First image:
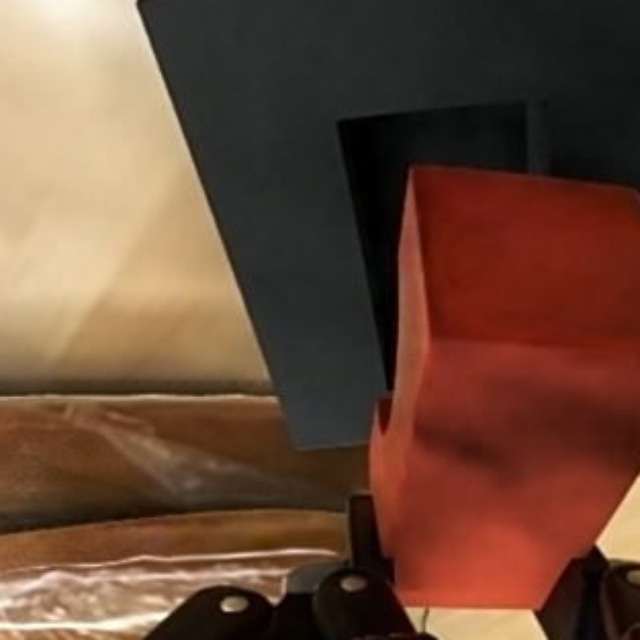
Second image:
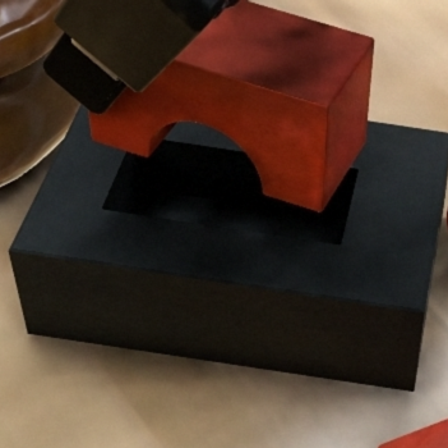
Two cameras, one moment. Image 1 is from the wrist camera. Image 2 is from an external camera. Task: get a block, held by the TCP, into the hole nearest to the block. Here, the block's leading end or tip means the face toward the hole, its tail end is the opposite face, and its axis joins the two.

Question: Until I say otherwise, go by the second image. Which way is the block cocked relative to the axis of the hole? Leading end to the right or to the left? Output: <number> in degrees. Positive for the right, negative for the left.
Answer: -1
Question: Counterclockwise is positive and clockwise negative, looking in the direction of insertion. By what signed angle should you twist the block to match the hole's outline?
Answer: +12°
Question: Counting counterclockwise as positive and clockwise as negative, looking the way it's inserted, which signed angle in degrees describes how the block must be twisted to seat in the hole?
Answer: 12°
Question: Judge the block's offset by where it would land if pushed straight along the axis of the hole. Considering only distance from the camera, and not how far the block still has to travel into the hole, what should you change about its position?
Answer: Move it farther from the camera
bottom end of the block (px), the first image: [484, 337]
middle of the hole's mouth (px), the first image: [457, 266]
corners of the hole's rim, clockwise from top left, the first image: [335, 120], [549, 99], [541, 377], [387, 391]
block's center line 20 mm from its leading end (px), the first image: [496, 422]
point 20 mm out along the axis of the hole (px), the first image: [468, 337]
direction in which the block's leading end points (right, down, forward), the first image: [0.04, -0.85, 0.53]
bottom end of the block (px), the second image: [231, 142]
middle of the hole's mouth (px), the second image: [233, 188]
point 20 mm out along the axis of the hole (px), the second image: [232, 138]
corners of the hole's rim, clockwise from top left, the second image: [133, 135], [358, 168], [340, 245], [101, 209]
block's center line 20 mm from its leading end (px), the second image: [230, 87]
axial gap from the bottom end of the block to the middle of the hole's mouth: 20.6 mm
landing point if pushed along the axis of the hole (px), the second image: [233, 194]
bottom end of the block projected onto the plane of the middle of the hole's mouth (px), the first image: [471, 264]
